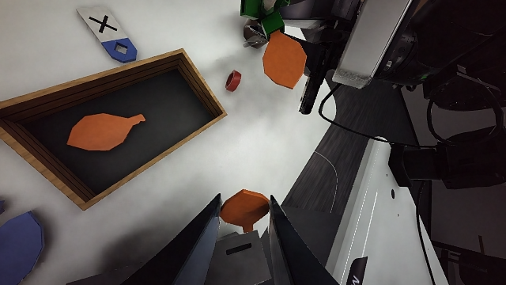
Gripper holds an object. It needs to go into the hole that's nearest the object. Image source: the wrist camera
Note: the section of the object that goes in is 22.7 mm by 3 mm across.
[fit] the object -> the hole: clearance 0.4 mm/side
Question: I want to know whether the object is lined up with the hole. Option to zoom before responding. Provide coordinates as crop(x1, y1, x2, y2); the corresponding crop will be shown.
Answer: crop(220, 160, 330, 270)
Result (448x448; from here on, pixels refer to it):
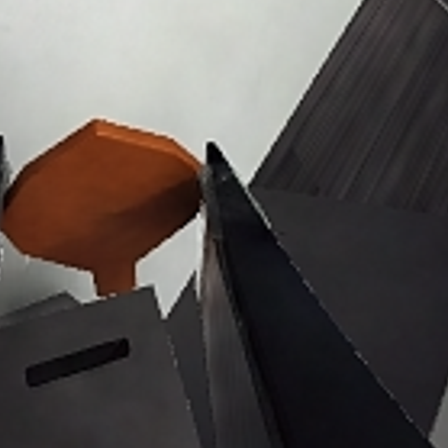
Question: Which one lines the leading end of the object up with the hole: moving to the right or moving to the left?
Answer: left
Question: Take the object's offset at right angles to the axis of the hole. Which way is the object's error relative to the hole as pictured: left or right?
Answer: Right
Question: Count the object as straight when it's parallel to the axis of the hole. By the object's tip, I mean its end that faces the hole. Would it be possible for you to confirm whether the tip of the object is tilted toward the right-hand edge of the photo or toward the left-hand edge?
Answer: It is tilted toward the right-hand edge.
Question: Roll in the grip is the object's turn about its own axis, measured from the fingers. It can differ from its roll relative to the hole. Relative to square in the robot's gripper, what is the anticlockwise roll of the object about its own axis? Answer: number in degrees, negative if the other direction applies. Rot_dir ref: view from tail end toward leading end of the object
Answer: 12
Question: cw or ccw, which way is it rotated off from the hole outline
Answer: cw
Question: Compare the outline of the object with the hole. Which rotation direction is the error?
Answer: Clockwise
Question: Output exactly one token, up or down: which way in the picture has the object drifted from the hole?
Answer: up
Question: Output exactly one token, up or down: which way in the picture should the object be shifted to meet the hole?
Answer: down
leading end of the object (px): [116, 286]
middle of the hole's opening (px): [79, 361]
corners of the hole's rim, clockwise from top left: [24, 368], [126, 336], [131, 355], [27, 389]
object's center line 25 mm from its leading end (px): [108, 230]
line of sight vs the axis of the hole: 16°
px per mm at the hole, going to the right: 4.5
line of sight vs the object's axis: 19°
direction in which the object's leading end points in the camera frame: [0.03, 0.75, 0.66]
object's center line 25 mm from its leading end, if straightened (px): [147, 235]
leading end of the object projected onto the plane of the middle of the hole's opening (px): [88, 330]
